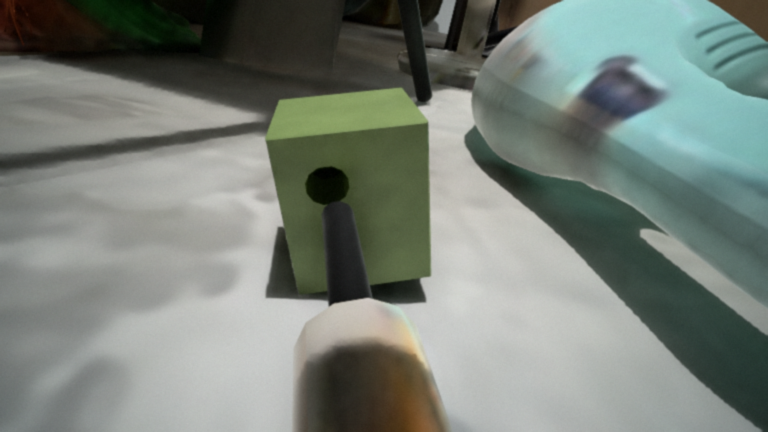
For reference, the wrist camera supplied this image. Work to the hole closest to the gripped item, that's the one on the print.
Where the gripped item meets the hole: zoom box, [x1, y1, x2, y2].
[260, 150, 410, 300]
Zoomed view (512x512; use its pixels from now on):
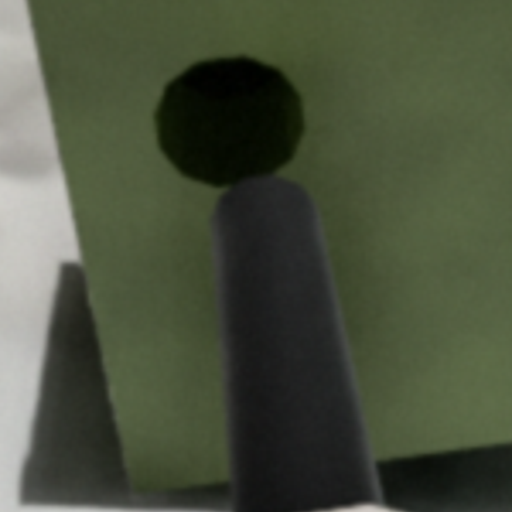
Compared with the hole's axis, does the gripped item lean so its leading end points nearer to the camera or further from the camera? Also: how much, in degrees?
0.0°
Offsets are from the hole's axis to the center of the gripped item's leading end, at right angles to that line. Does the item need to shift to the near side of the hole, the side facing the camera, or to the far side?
near
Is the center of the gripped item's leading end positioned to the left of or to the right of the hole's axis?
Right
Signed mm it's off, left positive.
-1.9 mm
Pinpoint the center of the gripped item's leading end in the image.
(265, 216)
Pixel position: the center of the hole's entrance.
(230, 123)
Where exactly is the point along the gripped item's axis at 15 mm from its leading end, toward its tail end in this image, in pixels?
(272, 345)
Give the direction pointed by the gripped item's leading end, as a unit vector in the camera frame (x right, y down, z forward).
[-0.12, -0.47, 0.87]
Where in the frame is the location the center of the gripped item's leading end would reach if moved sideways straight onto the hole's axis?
(231, 165)
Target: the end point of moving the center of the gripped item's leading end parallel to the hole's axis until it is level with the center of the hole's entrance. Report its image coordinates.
(261, 172)
